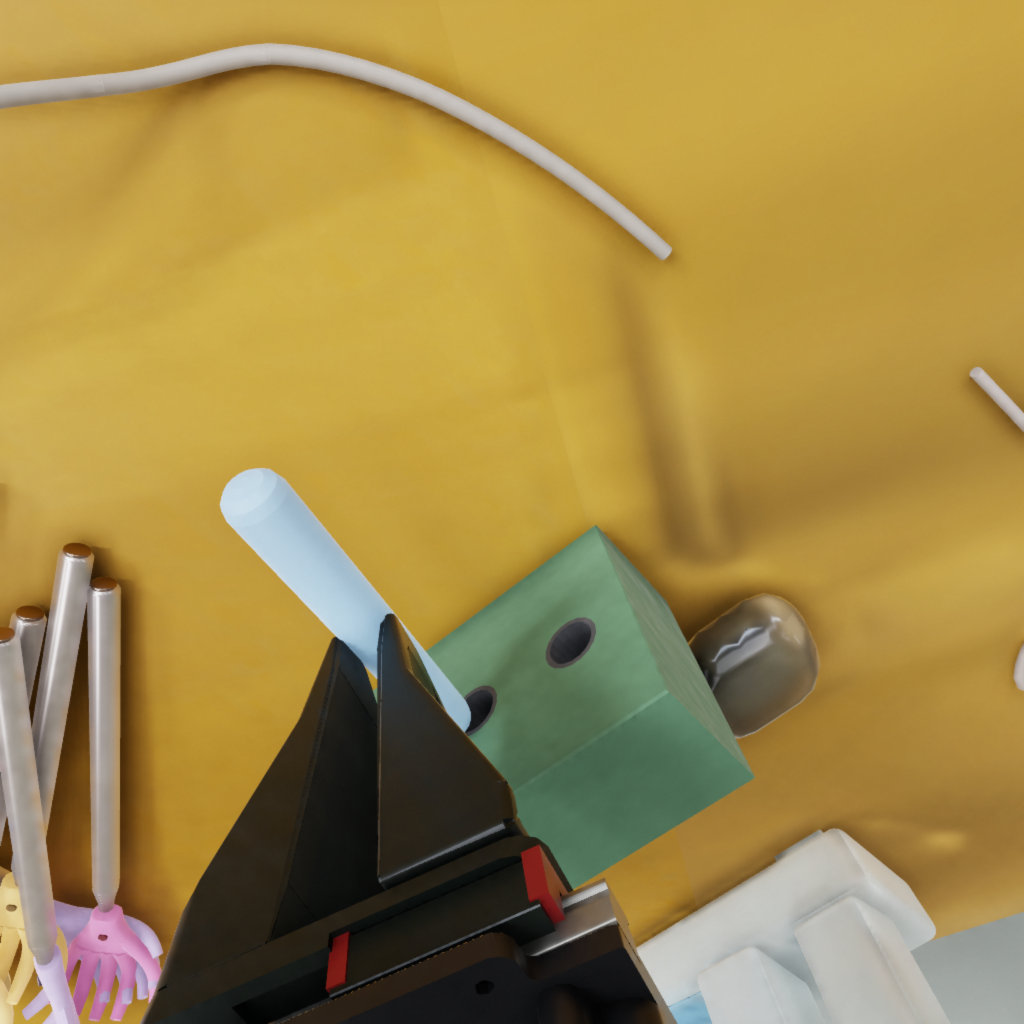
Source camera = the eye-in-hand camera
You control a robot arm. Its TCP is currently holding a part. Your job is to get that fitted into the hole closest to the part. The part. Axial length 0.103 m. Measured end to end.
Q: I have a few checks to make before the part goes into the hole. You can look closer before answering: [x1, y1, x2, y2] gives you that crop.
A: [380, 660, 530, 810]
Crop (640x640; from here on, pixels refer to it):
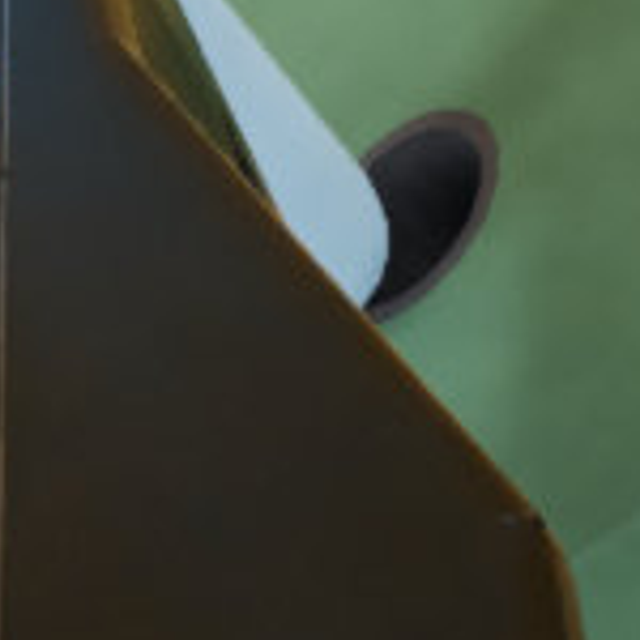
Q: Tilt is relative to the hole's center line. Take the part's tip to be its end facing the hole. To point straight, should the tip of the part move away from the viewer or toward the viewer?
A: toward
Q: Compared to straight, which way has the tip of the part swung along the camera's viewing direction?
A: Away from the camera
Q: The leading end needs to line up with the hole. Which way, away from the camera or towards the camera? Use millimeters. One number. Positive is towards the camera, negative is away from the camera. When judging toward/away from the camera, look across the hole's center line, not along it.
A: -3
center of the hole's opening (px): x=400, y=216
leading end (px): x=307, y=265
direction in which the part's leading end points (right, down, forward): [0.33, 0.63, 0.71]
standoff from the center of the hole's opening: 5 mm
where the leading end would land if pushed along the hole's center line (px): x=360, y=307
